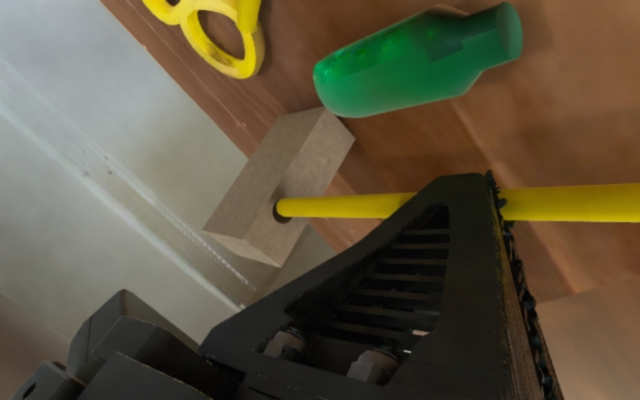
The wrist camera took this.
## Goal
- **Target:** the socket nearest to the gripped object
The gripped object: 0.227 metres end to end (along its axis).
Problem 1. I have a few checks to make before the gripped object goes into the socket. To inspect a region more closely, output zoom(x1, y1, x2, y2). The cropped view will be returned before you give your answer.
zoom(230, 160, 330, 260)
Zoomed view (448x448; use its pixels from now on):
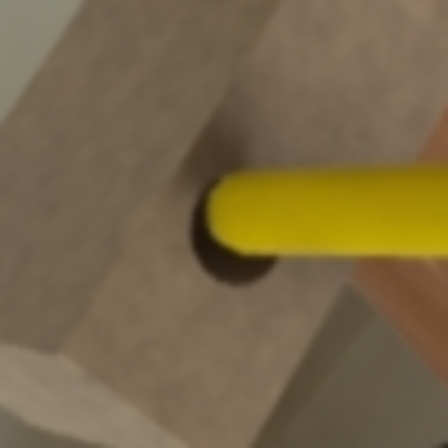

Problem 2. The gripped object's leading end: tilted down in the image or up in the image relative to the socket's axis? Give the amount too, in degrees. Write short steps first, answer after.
Leading end at [230, 211]
20 mm back along its center line: [363, 212]
If it were straight, that would be at [354, 222]
The difference has a component of 11.0 px up in the image
At about 11.3 px/mm, that's 11.0 / 11.3 = 1.0 mm
Its tail end leans asin(1.0 / 20) = 3° that way, so its leading end points down in the image
Answer: down, 3 deg

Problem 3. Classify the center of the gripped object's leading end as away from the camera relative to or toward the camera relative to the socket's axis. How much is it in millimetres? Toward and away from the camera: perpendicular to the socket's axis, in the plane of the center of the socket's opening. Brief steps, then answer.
Leading end at [230, 211], socket at [238, 229]
Gap along the axis ≈ 1.4 mm
Pushed straight in, it lands at [222, 211]
Its miss has a component of 17.8 px toward the camera
Scale that way ≈ 8.58 px/mm
Offset = 17.8 / 8.58 = 2.1 mm
Answer: toward, 2.1 mm

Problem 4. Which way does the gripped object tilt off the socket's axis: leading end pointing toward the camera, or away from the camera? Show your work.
If it were straight, the gripped object would be seen about 33° from end-on
It's seen about 36° from end-on
Its tail end leans 36 - 33 = 3° away from the camera, so its leading end points toward the camera
Answer: toward

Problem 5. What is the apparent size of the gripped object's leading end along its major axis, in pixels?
73 px

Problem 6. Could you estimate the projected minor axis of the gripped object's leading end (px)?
59 px

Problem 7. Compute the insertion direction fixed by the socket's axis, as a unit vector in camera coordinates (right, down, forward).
[-0.62, -0.03, 0.78]

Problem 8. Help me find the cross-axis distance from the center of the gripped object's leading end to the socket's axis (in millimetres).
2.7 mm
